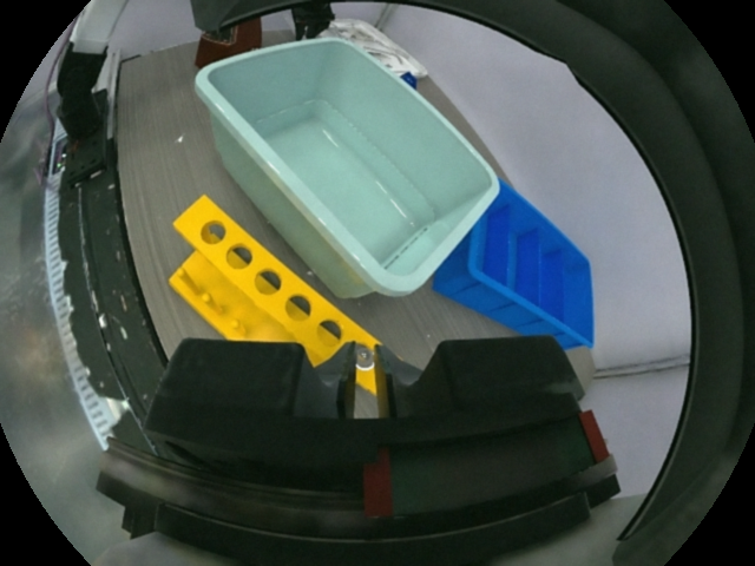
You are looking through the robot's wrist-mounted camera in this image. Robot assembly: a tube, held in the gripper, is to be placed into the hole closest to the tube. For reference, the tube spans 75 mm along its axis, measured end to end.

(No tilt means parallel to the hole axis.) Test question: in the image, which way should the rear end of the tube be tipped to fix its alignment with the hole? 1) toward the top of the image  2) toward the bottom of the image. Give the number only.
1
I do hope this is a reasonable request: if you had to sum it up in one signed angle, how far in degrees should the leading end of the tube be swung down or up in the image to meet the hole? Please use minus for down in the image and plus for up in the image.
-2°
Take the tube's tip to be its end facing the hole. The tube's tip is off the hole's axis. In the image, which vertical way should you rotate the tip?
Down
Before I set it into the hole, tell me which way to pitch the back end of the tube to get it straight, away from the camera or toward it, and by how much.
Away from the camera by 21°
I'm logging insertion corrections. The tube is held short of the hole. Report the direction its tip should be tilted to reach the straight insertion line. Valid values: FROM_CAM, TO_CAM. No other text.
TO_CAM
